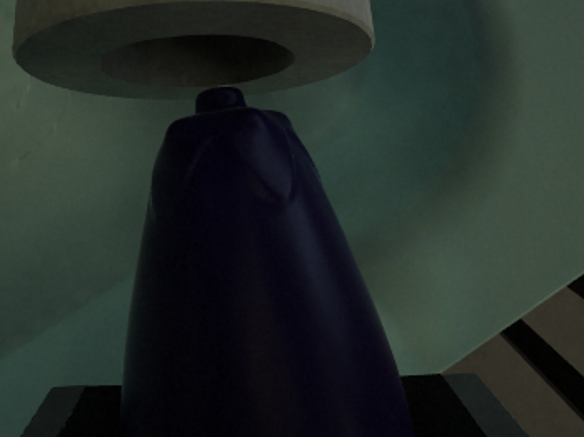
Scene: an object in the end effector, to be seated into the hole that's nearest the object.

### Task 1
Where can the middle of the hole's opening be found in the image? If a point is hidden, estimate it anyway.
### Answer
(197, 65)

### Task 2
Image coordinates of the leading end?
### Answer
(217, 88)

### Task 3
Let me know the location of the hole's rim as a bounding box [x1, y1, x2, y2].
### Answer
[99, 34, 294, 87]

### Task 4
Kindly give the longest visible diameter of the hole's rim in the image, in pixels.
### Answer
195 px

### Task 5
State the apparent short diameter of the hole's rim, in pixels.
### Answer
52 px

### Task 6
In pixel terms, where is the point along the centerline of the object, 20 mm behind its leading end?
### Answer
(237, 229)

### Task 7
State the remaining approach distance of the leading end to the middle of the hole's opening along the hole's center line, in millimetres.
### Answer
3.8 mm

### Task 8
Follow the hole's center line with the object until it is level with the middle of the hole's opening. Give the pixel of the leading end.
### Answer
(216, 63)

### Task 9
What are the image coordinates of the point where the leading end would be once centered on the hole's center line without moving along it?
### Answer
(198, 90)

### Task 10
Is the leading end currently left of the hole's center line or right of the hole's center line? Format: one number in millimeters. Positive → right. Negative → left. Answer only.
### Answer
2.9

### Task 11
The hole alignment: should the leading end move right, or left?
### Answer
left

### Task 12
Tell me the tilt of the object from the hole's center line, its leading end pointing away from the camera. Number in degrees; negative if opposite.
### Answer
-2

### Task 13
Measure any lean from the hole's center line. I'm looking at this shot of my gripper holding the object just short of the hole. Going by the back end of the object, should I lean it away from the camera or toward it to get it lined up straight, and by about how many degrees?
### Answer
Toward the camera, 2°

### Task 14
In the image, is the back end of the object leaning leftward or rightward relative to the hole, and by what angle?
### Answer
Rightward, 5°

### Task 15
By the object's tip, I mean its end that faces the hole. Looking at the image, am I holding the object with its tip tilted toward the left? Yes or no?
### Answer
Yes

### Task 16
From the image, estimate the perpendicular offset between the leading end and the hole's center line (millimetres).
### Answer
2.9 mm
